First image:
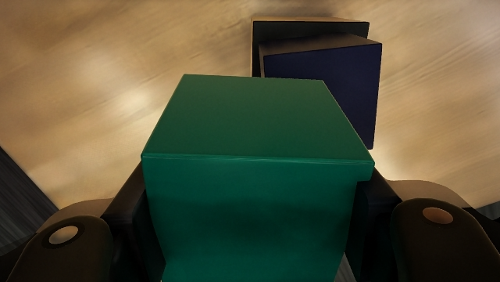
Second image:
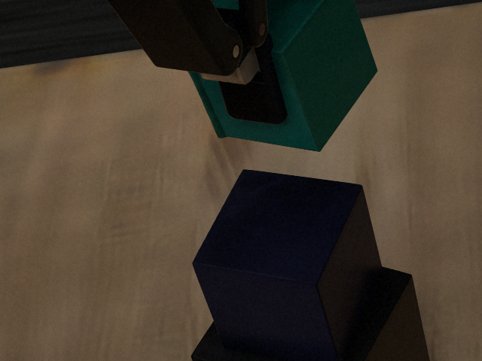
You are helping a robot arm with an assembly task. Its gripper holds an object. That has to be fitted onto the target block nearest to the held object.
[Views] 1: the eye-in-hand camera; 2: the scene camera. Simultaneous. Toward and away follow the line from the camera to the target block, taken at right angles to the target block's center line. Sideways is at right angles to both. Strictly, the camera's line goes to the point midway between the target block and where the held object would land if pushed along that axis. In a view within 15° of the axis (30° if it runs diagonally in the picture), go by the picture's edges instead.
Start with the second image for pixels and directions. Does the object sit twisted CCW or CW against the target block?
It sits twisted 8.7° CW.
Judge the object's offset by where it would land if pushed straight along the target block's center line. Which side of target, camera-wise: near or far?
Far.
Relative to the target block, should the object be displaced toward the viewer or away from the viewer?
Toward the viewer
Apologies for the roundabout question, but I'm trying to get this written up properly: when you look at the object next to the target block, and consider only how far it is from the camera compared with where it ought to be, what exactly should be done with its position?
Move it closer to the camera
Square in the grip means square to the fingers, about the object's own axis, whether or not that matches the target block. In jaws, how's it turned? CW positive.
+6.7°
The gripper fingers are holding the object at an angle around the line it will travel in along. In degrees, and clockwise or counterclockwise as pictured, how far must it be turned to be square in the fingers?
6.7 degrees, counterclockwise
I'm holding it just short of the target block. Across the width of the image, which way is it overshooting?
To the right.
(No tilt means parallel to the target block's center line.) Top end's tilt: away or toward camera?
away
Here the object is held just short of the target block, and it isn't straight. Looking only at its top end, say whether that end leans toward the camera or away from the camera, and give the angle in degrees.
Away from the camera, 4.1°
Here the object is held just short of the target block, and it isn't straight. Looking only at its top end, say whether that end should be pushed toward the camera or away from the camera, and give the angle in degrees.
Toward the camera, 4.1°
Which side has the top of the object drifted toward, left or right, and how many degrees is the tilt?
Left, 5.2°
